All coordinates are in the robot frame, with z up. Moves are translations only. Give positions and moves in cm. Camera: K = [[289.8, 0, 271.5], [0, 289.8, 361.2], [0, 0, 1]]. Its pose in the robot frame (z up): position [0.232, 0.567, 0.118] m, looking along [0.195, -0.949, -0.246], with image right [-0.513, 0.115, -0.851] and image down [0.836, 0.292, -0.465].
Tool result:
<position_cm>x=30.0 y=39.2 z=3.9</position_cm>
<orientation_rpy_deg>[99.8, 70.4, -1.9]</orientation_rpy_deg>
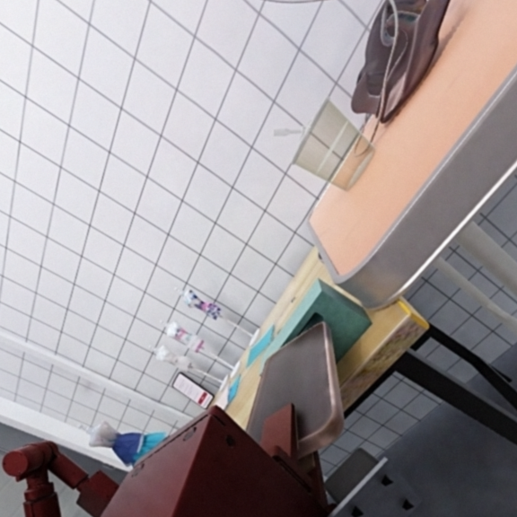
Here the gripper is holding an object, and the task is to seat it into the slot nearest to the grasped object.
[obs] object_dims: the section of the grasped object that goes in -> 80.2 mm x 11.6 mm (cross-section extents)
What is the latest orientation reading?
[99.8, 70.4, -1.9]
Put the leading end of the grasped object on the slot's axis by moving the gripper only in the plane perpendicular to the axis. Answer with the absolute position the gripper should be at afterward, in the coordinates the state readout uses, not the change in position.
x=30.2 y=39.1 z=3.6
